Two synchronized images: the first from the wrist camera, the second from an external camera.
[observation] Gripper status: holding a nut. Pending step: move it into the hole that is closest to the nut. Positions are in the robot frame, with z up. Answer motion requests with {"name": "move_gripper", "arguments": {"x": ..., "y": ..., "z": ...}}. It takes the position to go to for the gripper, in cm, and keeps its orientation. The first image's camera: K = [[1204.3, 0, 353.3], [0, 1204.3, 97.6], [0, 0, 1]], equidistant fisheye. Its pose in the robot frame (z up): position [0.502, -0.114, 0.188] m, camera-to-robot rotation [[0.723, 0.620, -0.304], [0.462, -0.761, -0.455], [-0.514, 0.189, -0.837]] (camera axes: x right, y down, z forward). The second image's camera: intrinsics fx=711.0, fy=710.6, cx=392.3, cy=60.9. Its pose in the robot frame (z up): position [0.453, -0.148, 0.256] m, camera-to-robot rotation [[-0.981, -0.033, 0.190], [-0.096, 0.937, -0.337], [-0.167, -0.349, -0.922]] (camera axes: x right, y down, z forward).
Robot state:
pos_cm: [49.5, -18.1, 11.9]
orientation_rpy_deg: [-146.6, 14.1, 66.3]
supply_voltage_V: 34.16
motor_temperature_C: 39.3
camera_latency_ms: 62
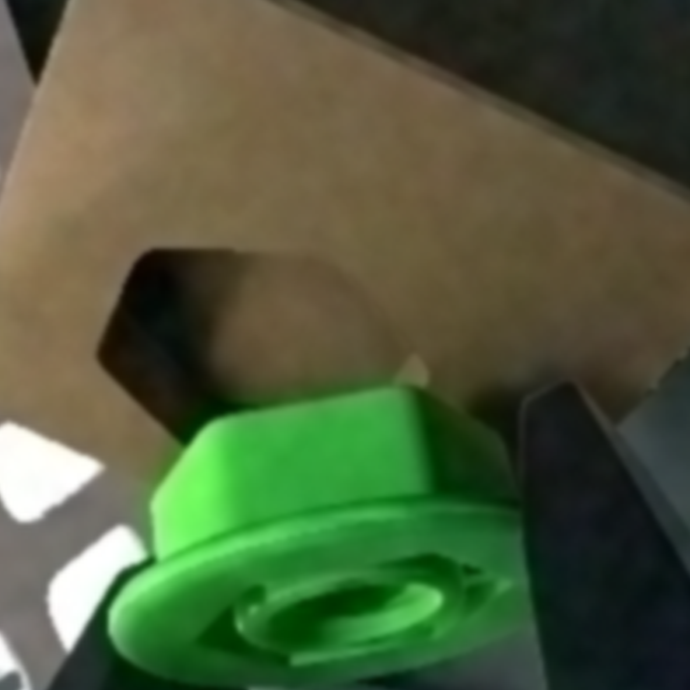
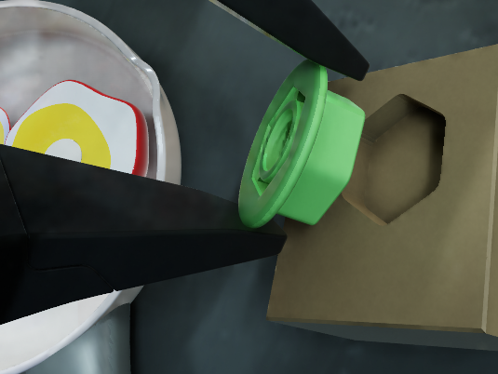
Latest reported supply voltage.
34.16 V
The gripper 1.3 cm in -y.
{"name": "move_gripper", "arguments": {"x": 49.5, "y": -19.4, "z": 11.9}}
